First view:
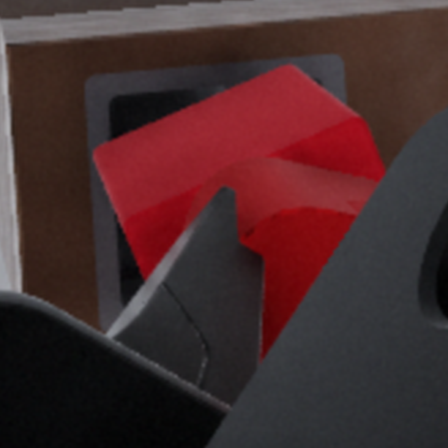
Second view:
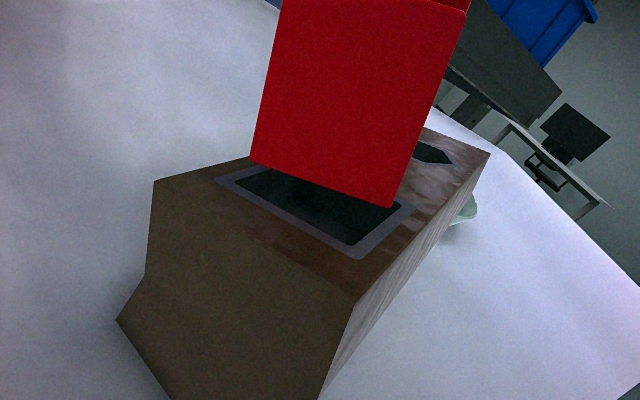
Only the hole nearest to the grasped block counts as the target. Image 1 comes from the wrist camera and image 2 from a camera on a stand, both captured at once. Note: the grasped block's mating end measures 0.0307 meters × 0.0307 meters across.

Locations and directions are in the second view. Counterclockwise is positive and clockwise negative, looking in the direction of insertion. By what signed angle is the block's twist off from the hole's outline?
+19°

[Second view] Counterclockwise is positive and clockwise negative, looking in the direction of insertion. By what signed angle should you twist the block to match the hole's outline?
-19°

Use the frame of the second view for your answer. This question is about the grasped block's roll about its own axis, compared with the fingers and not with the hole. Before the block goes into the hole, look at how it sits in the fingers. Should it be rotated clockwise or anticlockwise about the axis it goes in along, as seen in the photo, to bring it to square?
It should be rotated anticlockwise.

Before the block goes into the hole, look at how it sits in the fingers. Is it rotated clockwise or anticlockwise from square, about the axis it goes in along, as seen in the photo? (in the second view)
It's rotated clockwise from square.

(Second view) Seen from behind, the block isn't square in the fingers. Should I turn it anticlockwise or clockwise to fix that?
anticlockwise
